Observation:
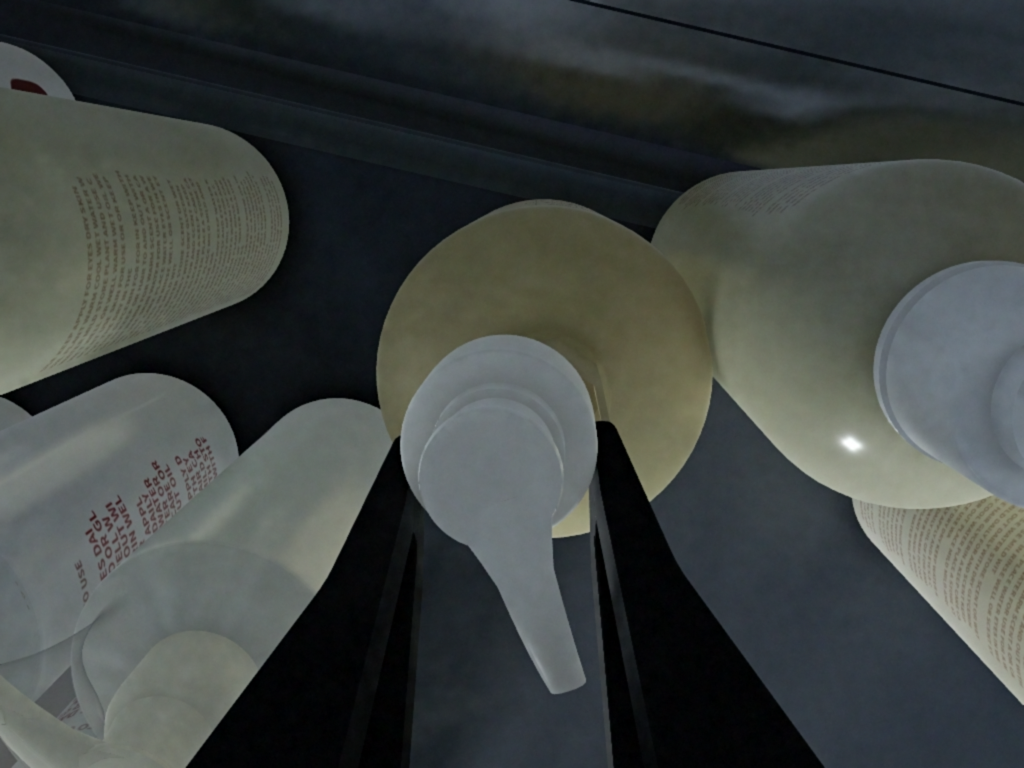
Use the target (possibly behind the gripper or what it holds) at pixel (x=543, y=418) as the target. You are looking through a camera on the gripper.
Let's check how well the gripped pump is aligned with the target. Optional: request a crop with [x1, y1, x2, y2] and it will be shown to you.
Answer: [410, 220, 800, 610]
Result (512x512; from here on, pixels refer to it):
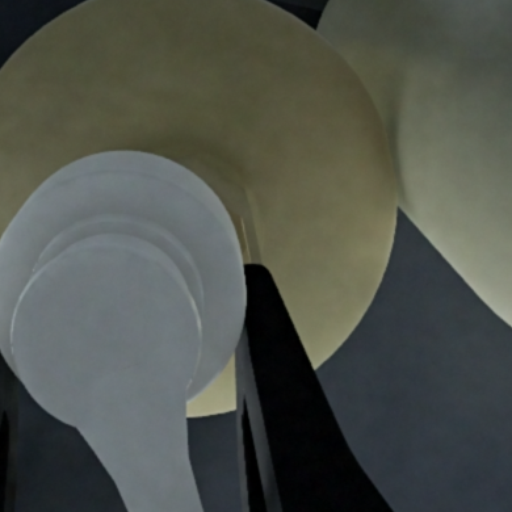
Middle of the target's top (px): (175, 261)
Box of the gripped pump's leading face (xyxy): [8, 150, 240, 379]
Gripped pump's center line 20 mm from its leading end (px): (116, 299)
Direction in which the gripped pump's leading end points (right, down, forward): [0.04, -0.14, 0.99]
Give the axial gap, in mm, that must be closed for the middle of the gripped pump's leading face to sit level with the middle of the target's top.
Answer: Hard to tell when looking along the axis: roughly 4 to 21 mm. A side view would help.
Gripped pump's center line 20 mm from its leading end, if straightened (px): (116, 312)
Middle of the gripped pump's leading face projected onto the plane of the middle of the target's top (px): (127, 248)
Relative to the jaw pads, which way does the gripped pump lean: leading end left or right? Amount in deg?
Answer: 1° right
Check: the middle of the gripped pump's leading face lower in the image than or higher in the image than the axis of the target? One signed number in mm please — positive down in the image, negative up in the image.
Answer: -1.7
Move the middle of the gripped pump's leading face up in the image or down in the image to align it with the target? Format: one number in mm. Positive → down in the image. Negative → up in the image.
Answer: 1.7
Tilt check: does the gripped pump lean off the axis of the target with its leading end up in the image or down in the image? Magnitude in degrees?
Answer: 4° down
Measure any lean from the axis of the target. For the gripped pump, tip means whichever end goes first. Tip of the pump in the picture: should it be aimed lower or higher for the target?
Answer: higher
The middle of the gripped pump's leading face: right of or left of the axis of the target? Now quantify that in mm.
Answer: 6.5 mm left
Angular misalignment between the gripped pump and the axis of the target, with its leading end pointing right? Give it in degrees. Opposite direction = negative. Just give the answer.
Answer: 0
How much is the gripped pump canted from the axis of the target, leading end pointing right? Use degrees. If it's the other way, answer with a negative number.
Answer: 0
